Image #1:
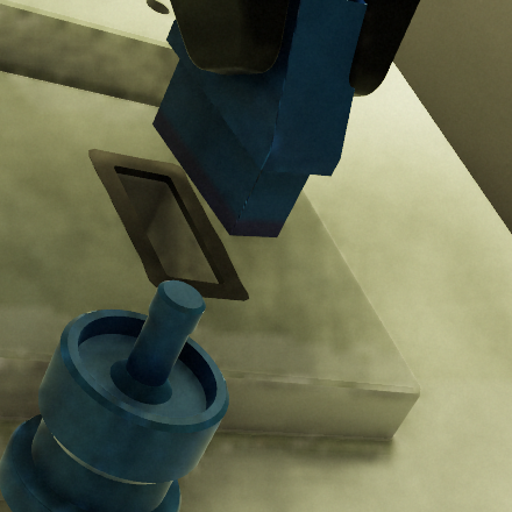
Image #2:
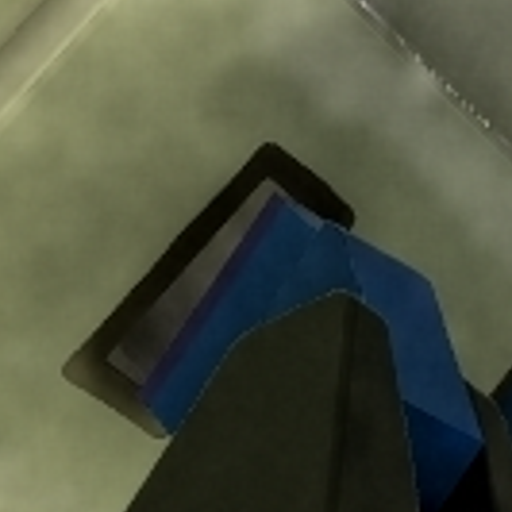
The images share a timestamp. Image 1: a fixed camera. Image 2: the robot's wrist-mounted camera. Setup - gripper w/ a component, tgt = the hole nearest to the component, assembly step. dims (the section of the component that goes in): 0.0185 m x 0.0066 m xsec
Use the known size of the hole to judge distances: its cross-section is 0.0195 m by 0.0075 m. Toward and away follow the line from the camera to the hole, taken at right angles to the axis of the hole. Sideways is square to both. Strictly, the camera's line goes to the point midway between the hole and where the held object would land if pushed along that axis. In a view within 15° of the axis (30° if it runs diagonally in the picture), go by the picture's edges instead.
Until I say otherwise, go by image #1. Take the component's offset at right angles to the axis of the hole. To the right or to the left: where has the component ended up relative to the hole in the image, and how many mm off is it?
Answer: To the right, 3 mm
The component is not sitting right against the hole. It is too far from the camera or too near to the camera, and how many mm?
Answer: Too far from the camera, by 1 mm.
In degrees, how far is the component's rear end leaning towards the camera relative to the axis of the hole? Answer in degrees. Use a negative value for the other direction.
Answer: 1
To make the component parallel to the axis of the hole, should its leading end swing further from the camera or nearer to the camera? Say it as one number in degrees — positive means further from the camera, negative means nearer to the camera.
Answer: -1
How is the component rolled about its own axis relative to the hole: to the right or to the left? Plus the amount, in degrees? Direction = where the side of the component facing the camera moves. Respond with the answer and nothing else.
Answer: 9° right
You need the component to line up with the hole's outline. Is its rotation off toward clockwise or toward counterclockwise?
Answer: It's off toward counterclockwise.
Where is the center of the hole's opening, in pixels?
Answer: [168, 224]
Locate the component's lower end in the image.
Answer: [214, 180]
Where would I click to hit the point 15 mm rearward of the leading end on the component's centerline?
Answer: [269, 63]
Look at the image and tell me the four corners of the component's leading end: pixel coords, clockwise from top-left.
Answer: [151, 123], [200, 129], [277, 237], [229, 235]
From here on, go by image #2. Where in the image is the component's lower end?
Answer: [237, 309]
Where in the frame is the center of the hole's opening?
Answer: [215, 291]
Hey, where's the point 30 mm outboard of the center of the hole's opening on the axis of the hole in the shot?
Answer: [387, 484]
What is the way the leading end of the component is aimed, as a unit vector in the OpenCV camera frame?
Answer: [-0.48, -0.32, 0.82]
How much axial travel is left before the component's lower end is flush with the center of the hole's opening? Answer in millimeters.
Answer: 7 mm
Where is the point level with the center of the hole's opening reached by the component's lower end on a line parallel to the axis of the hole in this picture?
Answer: [200, 268]
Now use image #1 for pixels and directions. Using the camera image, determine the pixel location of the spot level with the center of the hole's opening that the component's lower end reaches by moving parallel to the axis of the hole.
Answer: [190, 231]
